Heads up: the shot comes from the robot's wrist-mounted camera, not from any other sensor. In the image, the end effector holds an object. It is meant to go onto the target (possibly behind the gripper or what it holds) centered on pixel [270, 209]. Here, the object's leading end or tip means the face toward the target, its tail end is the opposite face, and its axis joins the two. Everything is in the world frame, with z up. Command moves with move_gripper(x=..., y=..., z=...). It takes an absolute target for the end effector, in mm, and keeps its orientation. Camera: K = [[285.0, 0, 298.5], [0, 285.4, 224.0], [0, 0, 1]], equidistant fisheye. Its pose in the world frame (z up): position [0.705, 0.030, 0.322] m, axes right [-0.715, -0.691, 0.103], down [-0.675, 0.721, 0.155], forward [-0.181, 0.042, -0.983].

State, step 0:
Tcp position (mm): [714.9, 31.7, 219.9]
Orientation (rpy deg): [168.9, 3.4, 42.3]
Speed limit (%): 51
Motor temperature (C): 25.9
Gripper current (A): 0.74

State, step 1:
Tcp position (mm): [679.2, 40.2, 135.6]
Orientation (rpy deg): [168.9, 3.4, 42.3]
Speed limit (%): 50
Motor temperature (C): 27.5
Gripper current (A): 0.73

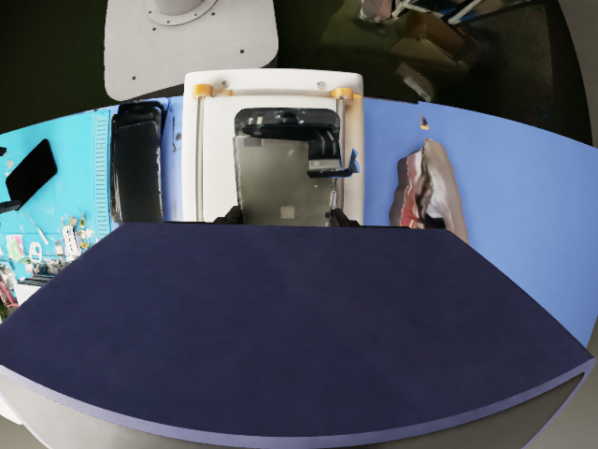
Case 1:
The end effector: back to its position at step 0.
move_gripper(x=714.9, y=31.7, z=219.9)

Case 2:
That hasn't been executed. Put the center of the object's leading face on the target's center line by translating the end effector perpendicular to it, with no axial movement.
move_gripper(x=683.1, y=51.5, z=135.6)

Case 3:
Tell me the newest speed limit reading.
50%

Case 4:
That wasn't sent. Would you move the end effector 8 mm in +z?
move_gripper(x=679.2, y=40.2, z=143.6)
